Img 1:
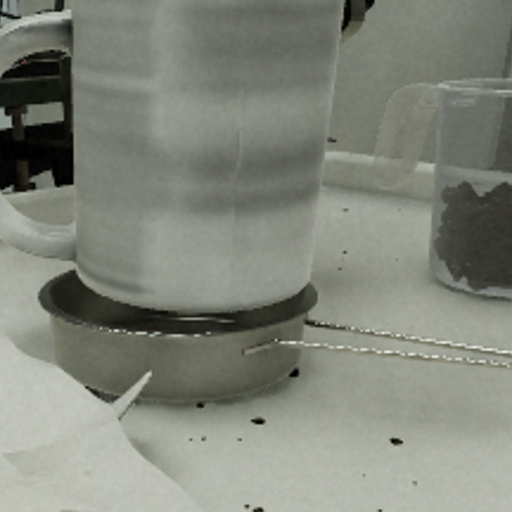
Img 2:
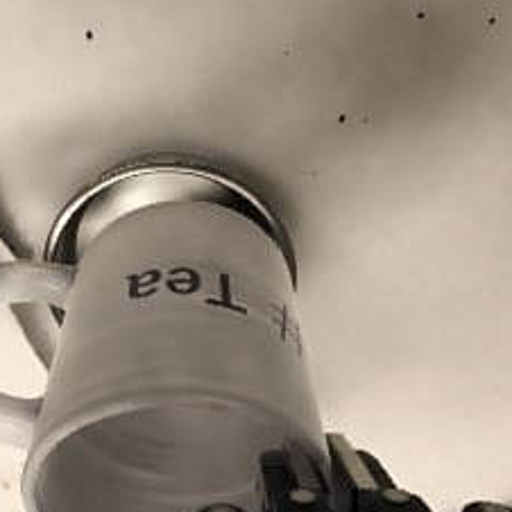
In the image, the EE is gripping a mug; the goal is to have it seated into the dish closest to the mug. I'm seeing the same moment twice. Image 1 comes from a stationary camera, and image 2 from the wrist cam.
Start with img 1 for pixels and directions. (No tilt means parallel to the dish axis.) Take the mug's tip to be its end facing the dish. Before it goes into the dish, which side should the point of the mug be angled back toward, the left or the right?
It should be angled back toward the right.
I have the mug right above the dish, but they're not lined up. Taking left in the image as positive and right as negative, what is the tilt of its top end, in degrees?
-1.6°
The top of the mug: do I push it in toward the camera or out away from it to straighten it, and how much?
Out away from the camera, 3.7 degrees
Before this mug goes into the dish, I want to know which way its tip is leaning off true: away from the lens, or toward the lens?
Away from the lens
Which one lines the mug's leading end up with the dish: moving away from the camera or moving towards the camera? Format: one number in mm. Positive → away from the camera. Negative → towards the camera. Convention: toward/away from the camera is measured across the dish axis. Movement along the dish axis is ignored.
-1.1
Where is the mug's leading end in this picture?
x=191, y=272
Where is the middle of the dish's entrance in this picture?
x=176, y=288
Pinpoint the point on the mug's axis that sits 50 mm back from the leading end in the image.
x=199, y=122
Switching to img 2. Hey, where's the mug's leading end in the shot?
x=183, y=298
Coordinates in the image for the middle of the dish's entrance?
x=169, y=289
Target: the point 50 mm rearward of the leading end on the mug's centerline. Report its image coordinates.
x=181, y=389
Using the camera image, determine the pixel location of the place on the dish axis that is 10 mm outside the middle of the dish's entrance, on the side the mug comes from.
x=168, y=302
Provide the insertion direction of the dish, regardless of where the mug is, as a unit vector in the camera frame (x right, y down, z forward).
[0.01, -0.63, 0.77]
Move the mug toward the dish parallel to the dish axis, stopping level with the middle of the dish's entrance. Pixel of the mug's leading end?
x=183, y=291
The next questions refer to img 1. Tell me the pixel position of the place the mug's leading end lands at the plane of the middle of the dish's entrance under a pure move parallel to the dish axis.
x=191, y=288
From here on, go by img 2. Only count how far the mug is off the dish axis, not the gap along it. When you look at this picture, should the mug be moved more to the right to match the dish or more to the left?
left
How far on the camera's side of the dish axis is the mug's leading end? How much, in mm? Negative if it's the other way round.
-0.5
